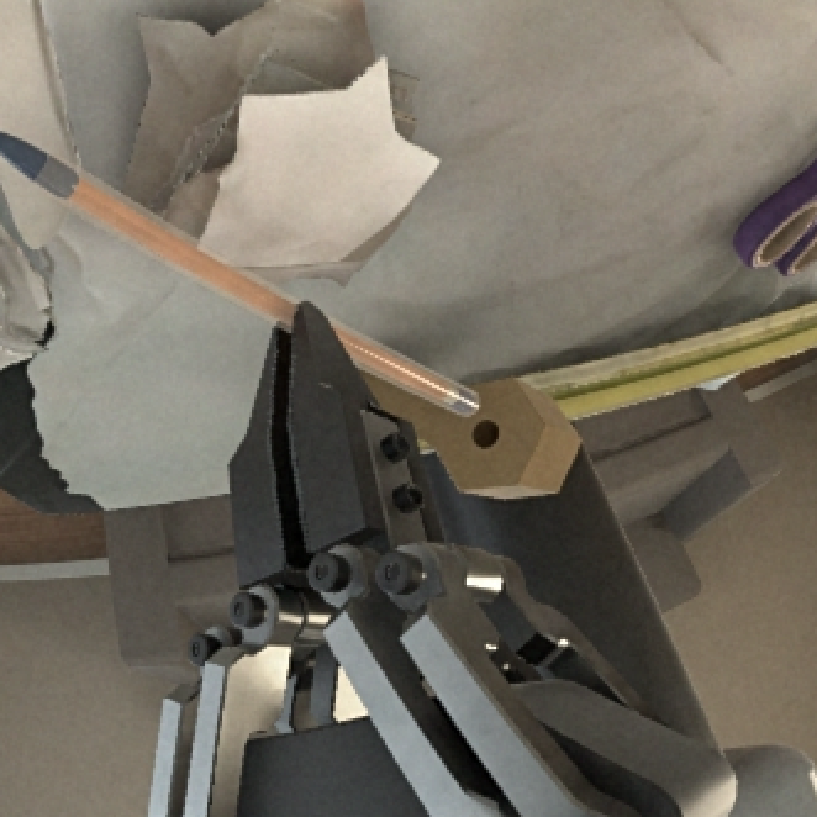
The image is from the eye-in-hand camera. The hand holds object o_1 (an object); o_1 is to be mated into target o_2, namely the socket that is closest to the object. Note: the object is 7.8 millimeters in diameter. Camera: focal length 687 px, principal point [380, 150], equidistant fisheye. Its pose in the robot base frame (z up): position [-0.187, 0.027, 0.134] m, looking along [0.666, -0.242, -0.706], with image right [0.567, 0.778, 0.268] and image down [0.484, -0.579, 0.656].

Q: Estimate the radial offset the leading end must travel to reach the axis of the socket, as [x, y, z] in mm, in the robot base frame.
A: [0.0, -11.5, -2.3]
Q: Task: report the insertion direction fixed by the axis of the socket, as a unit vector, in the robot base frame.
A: [1.00, 0.00, 0.00]
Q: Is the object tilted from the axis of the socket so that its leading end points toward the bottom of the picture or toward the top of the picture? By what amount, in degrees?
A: down, 2°
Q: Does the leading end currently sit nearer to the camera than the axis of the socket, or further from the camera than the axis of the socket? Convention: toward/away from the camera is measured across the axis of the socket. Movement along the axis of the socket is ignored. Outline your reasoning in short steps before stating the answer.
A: Leading end at [469, 404], socket at [485, 434]
Gap along the axis ≈ 33.1 mm
Pushed straight in, it lands at [517, 423]
Its miss has a component of 25.6 px nearer to the camera
Scale that way ≈ 2.7 px/mm
Offset = 25.6 / 2.7 = 9.5 mm
So: nearer
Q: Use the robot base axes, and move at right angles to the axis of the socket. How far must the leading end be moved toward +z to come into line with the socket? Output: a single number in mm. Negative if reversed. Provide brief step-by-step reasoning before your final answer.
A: Move toward the bottom of the picture ≈ 6.8 mm, along [0.00, -0.73, 0.68]
Move further from the camera ≈ 9.5 mm, along [0.00, -0.68, -0.73]
z: 6.8 × 0.68 + 9.5 × -0.73 = -2.3 mm
So: -2.3
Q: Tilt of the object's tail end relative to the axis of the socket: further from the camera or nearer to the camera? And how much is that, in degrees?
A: further, 8°
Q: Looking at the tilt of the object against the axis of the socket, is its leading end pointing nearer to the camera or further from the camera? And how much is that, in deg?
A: nearer, 8°
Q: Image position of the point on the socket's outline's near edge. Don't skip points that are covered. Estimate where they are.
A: [498, 438]
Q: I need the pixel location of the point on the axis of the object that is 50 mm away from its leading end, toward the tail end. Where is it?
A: [349, 344]
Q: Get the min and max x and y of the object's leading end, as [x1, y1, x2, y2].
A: [458, 391, 481, 417]
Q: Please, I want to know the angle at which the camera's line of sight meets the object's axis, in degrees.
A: 39°
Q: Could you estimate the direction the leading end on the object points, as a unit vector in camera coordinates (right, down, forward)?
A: [0.65, 0.52, 0.55]
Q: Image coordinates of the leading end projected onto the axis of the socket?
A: [434, 416]
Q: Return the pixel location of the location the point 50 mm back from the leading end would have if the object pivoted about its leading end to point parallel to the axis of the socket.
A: [366, 360]
